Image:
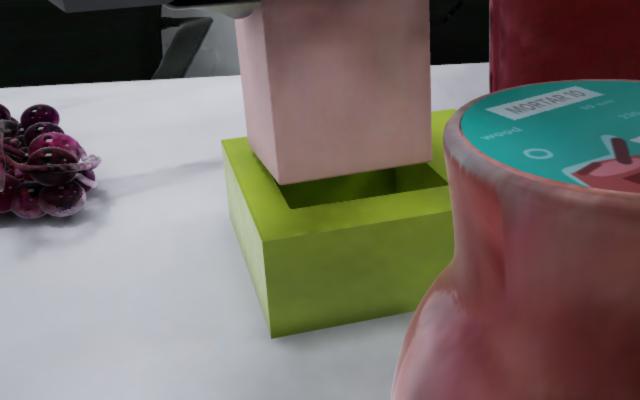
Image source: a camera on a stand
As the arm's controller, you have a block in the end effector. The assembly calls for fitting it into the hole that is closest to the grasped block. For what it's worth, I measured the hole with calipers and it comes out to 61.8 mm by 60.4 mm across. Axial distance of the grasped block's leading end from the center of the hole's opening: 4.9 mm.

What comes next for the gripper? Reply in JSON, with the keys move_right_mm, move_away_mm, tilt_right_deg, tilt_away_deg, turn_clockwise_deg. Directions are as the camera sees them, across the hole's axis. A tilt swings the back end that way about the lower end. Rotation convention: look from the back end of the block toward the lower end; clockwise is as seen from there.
{"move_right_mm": 5.2, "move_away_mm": -3.8, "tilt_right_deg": 1, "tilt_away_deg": -4, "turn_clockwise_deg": 2}
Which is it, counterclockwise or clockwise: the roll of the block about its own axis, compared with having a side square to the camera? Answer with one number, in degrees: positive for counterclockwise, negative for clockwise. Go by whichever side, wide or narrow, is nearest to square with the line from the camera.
15.9
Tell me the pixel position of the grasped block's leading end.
[334, 153]
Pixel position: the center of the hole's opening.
[348, 167]
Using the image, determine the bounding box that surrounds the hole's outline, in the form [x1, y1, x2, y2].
[259, 133, 450, 210]
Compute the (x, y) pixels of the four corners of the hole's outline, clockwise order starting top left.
[259, 152], [395, 133], [450, 185], [289, 210]
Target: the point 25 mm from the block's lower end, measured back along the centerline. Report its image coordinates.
[330, 92]
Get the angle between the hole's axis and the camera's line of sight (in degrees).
67.4
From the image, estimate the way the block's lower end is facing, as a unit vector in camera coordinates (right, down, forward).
[0.07, 0.93, 0.35]
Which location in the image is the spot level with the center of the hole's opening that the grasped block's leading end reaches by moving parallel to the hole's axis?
[335, 164]
